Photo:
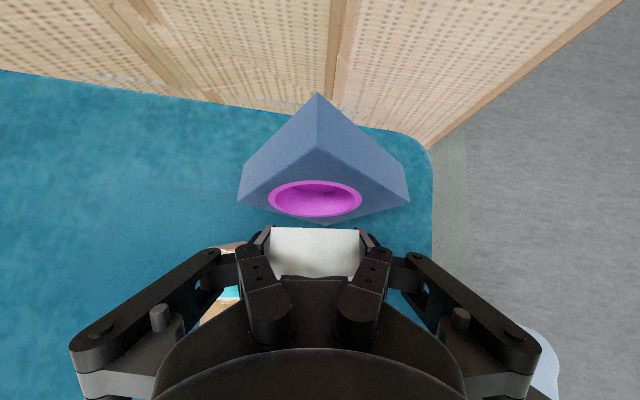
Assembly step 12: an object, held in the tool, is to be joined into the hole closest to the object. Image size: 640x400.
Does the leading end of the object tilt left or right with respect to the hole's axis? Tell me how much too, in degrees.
1° right
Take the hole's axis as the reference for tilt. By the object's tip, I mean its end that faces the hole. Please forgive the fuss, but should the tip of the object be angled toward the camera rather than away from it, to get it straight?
No
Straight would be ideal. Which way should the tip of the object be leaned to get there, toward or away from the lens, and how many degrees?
Away from the lens, 14°
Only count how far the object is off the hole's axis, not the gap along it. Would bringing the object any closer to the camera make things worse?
Yes
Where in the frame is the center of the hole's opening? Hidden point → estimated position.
(315, 202)
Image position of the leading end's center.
(315, 228)
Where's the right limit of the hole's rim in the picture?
(354, 203)
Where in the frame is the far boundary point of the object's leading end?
(315, 229)
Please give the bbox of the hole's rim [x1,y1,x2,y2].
[274, 184, 355, 215]
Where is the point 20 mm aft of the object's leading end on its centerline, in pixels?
(314, 256)
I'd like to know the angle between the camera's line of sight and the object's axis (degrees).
89
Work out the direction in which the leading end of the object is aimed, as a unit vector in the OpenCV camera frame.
[0.03, -0.99, 0.16]
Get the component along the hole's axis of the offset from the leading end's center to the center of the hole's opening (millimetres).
22.9
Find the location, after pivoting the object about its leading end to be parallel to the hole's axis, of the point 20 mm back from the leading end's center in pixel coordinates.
(315, 256)
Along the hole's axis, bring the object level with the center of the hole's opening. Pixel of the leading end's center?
(315, 200)
